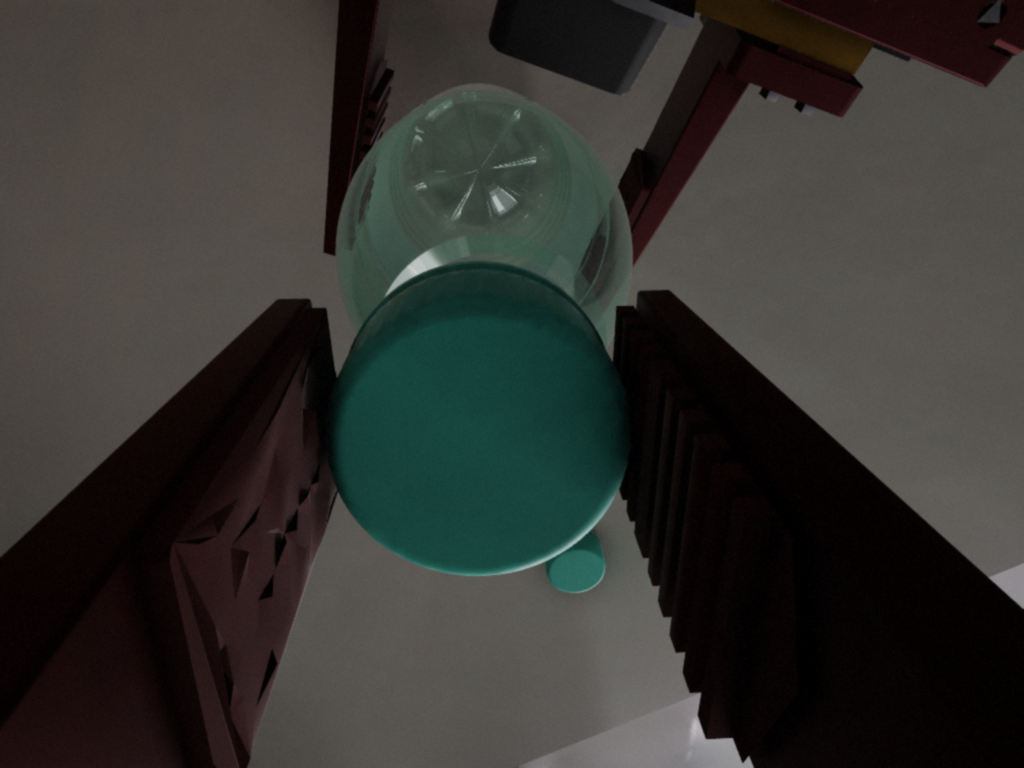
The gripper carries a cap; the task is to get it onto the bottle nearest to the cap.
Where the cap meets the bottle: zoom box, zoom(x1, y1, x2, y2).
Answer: zoom(180, 90, 700, 610)
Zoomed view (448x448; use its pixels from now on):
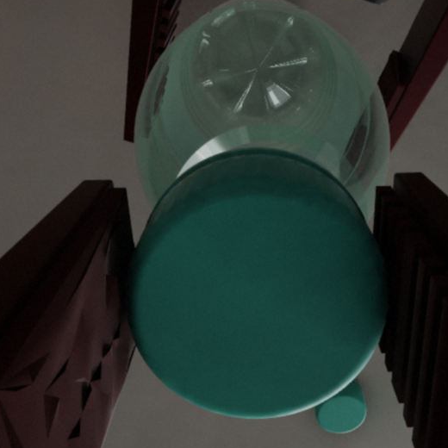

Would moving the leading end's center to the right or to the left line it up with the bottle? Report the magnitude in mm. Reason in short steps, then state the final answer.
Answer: Leading end at (257, 260), bottle at (268, 225)
Gap along the axis ≈ 12.4 mm
Pushed straight on, it lands at (257, 227)
Its miss has a component of 11.0 px to the left
Scale that way ≈ 5.99 px/mm
Offset = 11.0 / 5.99 = 1.8 mm
So: Right, 1.8 mm

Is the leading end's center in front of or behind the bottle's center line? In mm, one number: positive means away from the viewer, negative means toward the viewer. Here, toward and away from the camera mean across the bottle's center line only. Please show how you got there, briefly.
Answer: Leading end at (257, 260), bottle at (268, 225)
Gap along the axis ≈ 12.4 mm
Pushed straight on, it lands at (257, 227)
Its miss has a component of 1.6 px away from the viewer
Scale that way ≈ 5.52 px/mm
Offset = 1.6 / 5.52 = 0.3 mm
So: 0.3

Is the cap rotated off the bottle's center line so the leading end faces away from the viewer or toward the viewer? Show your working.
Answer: If it were straight, the cap would be seen about 26° from end-on
It's seen about 21° from end-on
Its rear end leans 26 - 21 = 5° toward the viewer, so its leading end points away from the viewer
So: Away

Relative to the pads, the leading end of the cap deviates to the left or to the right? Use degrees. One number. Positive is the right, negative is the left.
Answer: 0
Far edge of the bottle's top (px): (271, 312)
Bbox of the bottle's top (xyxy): [166, 124, 367, 311]
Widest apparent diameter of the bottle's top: 201 px
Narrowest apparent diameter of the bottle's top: 185 px
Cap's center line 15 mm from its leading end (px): (258, 303)
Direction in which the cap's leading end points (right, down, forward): [-0.06, -0.34, 0.94]
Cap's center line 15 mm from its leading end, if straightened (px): (258, 313)
